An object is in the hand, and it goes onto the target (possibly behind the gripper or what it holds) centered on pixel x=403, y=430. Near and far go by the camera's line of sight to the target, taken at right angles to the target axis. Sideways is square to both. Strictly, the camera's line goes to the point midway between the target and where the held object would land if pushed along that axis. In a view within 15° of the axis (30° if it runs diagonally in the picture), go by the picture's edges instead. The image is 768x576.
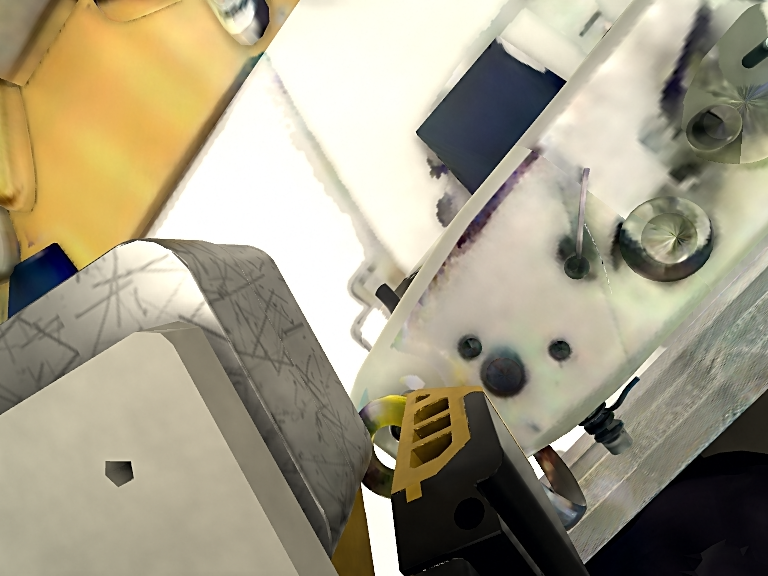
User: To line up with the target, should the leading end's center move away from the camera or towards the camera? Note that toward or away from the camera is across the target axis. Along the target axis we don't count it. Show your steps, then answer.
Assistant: Leading end at x=395, y=444, target at x=403, y=430
Gap along the axis ≈ 9.0 mm
Pushed straight on, it lands at x=399, y=436
Its miss has a component of 6.3 px away from the camera
Scale that way ≈ 2.47 px/mm
Offset = 6.3 / 2.47 = 2.6 mm
Final answer: Towards
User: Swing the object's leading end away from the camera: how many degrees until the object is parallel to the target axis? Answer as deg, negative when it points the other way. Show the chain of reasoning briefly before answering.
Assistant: If it were straight, the object would be seen about 24° from end-on
It's seen about 24° from end-on
Its rear end leans 24 - 24 = 0°
Final answer: 0
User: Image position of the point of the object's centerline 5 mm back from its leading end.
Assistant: x=392, y=450
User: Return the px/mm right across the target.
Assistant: 2.6
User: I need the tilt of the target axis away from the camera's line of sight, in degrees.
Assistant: 22
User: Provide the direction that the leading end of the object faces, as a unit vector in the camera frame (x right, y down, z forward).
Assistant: [0.21, -0.03, 0.98]
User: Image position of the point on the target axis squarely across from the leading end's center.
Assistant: x=399, y=439
